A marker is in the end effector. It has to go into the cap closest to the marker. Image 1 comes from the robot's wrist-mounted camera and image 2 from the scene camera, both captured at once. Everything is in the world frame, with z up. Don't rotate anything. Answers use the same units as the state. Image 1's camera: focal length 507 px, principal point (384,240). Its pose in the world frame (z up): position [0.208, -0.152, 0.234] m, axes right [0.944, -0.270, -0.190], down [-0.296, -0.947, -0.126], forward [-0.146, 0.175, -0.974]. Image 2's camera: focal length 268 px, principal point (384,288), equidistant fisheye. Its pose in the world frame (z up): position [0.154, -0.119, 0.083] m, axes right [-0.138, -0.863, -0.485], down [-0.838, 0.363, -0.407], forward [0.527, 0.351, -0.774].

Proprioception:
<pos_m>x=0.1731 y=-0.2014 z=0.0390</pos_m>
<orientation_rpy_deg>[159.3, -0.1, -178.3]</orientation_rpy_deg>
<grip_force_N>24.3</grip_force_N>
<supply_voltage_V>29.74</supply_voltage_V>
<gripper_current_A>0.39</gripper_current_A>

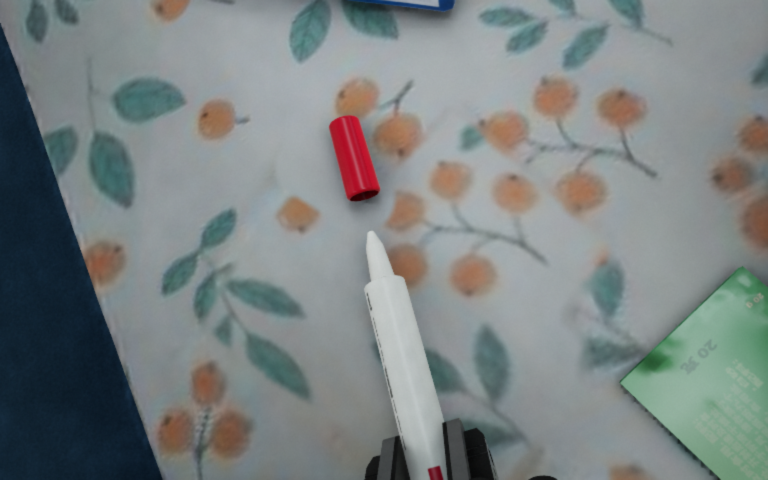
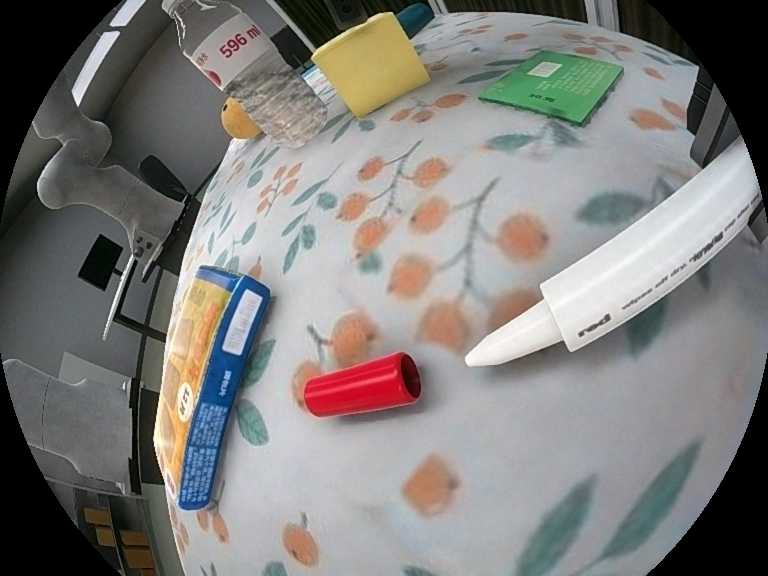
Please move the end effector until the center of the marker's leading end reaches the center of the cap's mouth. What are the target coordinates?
x=0.1743 y=-0.1835 z=0.0361
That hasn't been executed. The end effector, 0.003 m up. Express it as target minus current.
x=0.0000 y=0.0000 z=0.0030
